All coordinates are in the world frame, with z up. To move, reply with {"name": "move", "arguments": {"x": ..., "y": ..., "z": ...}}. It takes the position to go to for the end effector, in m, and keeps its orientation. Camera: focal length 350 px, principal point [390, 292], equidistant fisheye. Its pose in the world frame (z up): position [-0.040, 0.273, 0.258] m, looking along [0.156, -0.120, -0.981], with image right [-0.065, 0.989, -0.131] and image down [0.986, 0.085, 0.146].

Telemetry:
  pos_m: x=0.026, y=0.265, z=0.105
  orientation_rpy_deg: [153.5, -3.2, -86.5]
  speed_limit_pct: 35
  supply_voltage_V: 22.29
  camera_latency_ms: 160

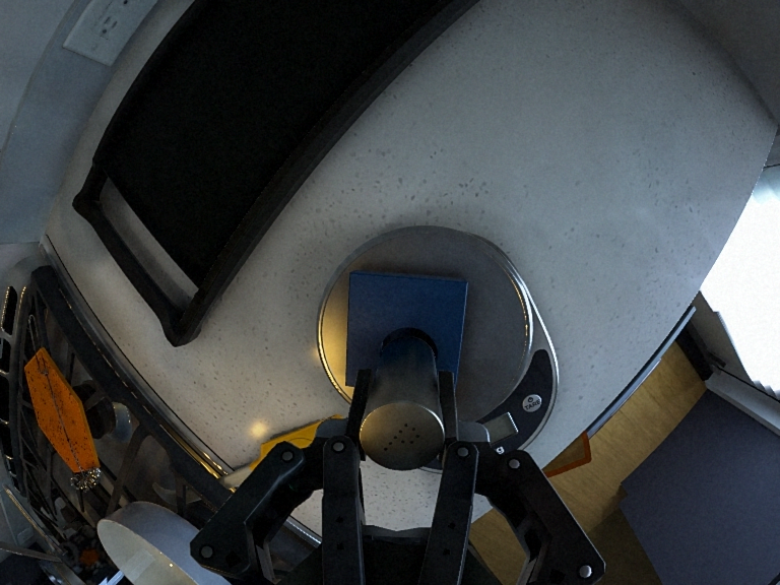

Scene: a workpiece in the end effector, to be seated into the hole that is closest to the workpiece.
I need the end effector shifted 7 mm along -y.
{"name": "move", "arguments": {"x": 0.026, "y": 0.258, "z": 0.105}}
